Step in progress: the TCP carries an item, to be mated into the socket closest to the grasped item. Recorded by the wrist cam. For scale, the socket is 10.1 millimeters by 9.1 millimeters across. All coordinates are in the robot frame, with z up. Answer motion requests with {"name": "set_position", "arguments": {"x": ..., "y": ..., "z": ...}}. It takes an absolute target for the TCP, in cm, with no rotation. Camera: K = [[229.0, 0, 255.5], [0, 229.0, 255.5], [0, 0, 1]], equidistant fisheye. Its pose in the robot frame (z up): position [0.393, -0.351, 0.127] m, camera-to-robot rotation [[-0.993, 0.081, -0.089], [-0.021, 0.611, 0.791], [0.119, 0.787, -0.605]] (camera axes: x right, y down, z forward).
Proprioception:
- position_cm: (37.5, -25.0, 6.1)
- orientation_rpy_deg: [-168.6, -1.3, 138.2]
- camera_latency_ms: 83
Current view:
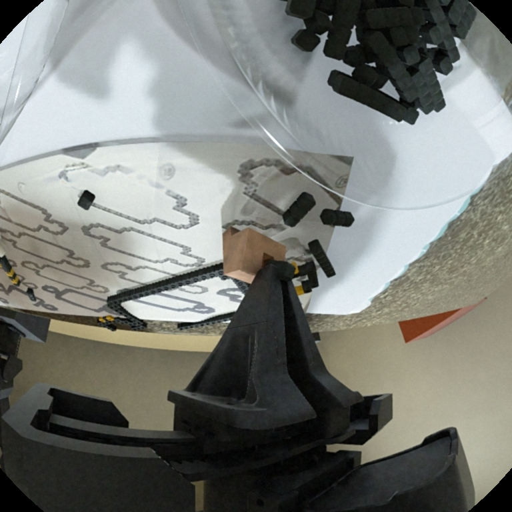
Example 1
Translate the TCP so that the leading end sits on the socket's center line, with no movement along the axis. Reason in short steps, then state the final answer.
Now at (37.5, -25.0, 6.1)
Move by (-0.1, -0.1, -0.4)
x: 37.5 - 0.1 = 37.4
y: -25.0 - 0.1 = -25.1
z: 6.1 - 0.4 = 5.7
Answer: {"name": "set_position", "arguments": {"x": 37.4, "y": -25.1, "z": 5.7}}

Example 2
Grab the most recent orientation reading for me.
[-168.6, -1.3, 138.2]
